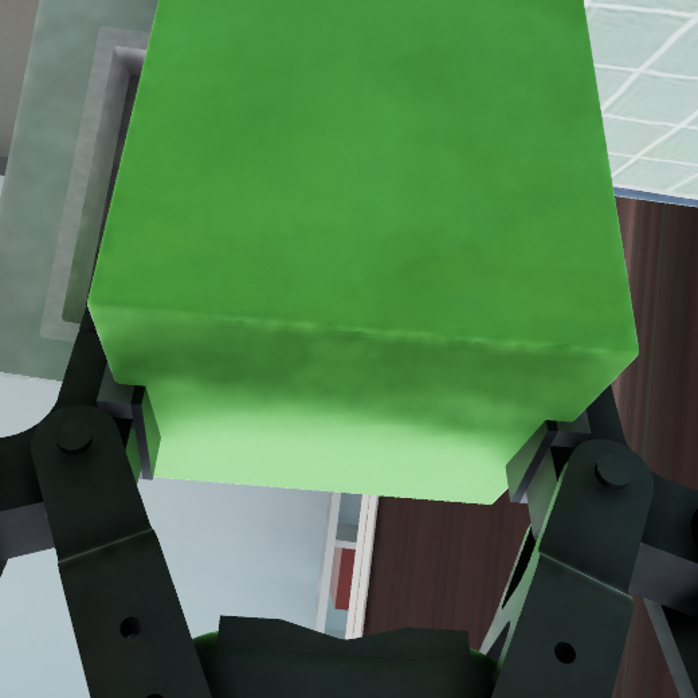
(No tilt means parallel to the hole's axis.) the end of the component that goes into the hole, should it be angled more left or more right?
right

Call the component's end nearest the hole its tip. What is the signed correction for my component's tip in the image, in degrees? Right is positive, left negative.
4.2°

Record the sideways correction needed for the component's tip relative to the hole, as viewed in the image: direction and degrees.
Right, 4.2°

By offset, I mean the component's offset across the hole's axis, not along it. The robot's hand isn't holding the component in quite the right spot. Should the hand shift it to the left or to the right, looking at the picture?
It should shift it to the left.

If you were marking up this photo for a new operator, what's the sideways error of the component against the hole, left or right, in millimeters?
Right, 25.0 mm

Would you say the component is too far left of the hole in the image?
No

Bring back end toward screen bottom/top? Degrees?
Toward screen bottom, 21.7°

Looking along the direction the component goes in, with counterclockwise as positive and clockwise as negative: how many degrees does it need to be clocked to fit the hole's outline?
-4.0°

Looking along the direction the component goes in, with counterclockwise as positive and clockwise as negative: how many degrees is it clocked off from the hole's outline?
4.0°

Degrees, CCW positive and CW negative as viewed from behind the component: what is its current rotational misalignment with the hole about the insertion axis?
4.0°

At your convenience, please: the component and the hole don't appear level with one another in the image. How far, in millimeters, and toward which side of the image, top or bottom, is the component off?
Toward the bottom, 35.4 mm
